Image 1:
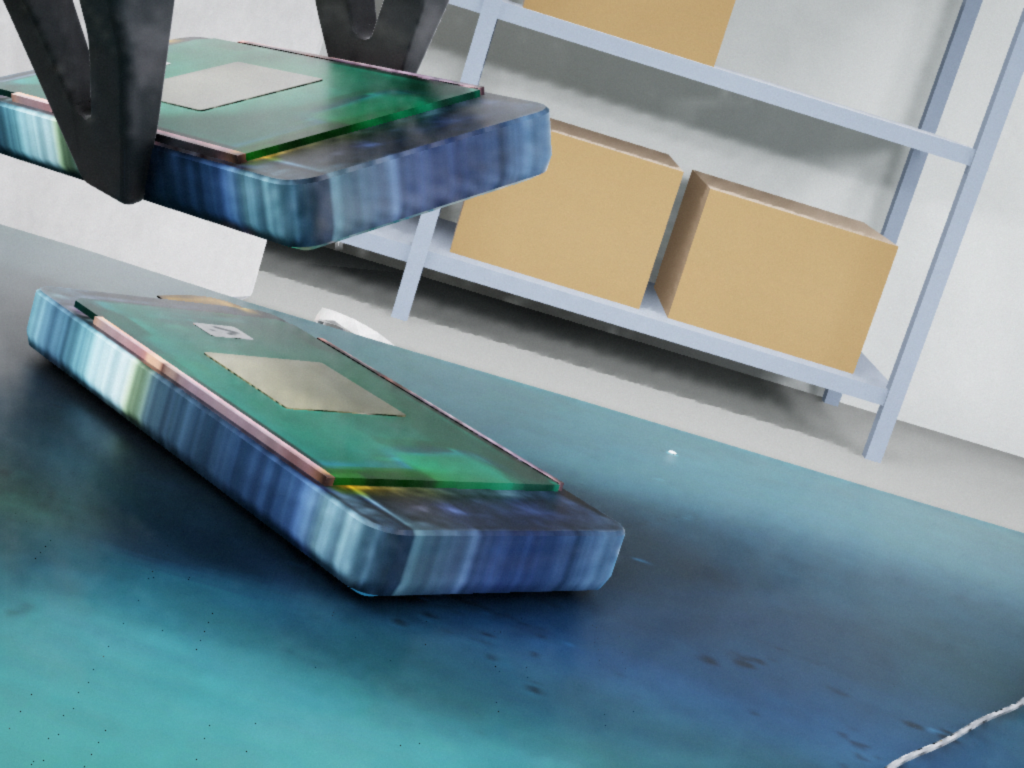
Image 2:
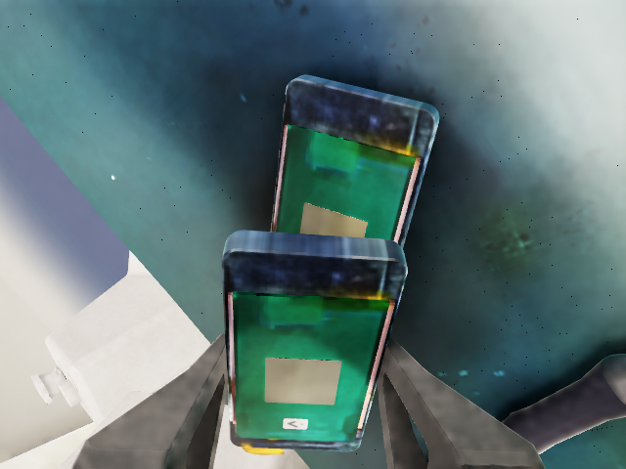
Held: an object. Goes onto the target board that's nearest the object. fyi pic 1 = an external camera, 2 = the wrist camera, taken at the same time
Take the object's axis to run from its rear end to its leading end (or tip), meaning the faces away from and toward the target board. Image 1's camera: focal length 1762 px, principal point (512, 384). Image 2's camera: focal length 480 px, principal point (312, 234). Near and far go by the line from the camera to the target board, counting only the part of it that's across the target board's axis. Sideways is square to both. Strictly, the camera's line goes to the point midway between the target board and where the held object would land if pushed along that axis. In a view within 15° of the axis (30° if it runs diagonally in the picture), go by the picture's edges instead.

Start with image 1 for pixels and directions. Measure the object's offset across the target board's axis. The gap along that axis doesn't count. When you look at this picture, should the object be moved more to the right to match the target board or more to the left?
right
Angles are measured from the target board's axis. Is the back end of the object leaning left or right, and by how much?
Left, 21°
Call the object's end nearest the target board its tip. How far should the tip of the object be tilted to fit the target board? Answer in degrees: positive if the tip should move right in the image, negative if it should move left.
-21°
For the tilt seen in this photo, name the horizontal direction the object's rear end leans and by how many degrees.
Left, 21°
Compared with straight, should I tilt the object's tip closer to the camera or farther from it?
Closer to the camera.
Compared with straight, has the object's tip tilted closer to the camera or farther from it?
Farther from the camera.
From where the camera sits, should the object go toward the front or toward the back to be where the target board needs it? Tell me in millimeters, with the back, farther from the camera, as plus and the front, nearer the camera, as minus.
-21 mm
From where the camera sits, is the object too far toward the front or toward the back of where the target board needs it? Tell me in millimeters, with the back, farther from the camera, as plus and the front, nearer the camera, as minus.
+21 mm
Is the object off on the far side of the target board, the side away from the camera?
Yes
